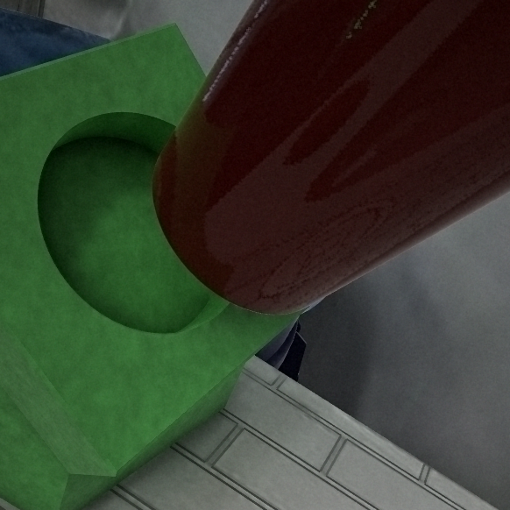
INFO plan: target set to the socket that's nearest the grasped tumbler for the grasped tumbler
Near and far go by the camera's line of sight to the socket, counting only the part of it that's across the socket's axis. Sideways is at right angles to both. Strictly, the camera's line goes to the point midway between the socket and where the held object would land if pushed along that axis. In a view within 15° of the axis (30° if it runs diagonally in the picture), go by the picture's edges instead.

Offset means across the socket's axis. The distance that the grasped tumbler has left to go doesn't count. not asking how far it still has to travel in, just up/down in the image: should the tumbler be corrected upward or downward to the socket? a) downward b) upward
b
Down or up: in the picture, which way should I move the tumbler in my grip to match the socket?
up
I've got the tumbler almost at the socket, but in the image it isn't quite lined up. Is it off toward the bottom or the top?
bottom
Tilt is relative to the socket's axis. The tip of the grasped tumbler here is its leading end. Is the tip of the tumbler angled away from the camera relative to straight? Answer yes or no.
no
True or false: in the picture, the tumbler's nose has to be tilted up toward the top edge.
True
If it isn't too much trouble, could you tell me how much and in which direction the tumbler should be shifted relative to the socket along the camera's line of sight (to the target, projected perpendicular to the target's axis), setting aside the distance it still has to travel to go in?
15.7 mm toward the camera
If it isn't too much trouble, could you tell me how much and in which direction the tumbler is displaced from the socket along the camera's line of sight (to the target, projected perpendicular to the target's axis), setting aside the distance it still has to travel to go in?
15.7 mm away from the camera
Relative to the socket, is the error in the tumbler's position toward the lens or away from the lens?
Away from the lens
